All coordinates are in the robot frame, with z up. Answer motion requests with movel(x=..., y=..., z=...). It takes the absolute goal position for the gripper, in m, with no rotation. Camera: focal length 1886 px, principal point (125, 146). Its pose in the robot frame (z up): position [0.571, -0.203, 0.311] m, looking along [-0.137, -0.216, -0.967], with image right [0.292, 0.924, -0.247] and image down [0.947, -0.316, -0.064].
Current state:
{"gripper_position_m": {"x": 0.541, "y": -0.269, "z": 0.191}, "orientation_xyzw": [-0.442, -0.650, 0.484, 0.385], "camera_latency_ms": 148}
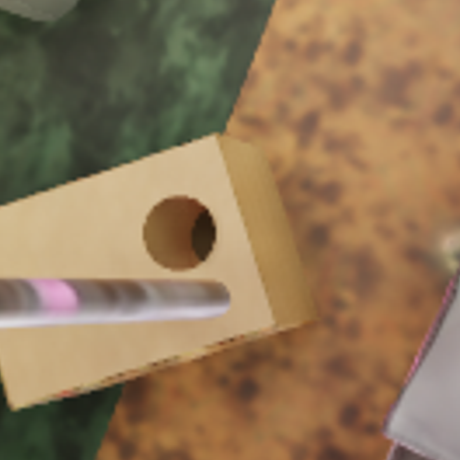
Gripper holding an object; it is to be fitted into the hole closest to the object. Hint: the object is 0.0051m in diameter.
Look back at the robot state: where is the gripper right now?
{"x": 0.541, "y": -0.269, "z": 0.191}

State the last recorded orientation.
[-0.442, -0.650, 0.484, 0.385]

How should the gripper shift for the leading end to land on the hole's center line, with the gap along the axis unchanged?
movel(x=0.529, y=-0.276, z=0.191)
